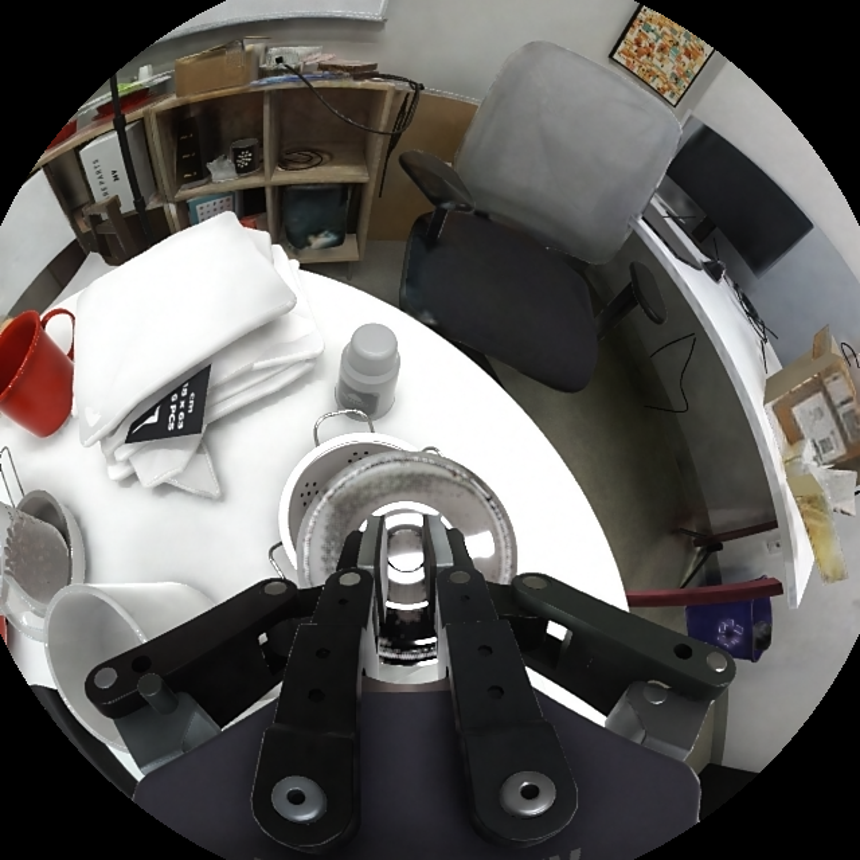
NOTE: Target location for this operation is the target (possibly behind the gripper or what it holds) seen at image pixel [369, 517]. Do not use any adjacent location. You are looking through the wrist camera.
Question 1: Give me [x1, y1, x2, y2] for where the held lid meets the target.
[210, 360, 690, 840]
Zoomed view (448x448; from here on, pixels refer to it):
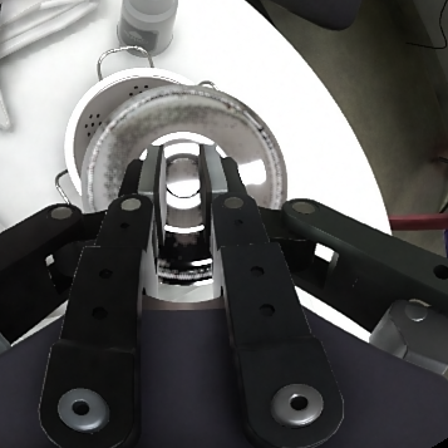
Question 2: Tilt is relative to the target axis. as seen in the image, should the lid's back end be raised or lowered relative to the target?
it should be lowered.
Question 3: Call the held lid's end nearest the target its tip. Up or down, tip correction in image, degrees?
Up 4°
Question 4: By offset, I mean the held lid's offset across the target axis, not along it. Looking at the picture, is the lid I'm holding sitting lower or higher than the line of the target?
lower
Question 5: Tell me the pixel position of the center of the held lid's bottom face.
(184, 182)
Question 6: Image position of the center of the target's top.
(149, 147)
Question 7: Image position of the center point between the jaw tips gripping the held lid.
(183, 163)
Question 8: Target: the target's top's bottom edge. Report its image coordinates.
(147, 232)
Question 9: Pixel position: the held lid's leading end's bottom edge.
(183, 285)
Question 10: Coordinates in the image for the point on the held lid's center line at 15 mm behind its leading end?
(183, 179)
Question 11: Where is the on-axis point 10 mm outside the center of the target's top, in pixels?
(150, 145)
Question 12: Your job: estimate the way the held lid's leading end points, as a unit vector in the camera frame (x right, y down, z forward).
[-0.06, 0.45, 0.89]
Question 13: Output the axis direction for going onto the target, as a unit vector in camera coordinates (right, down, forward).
[-0.26, 0.38, 0.89]
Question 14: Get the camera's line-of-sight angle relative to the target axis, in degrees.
9°
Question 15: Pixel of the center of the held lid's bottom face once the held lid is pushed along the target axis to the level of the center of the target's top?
(170, 183)
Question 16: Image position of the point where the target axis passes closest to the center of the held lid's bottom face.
(156, 135)
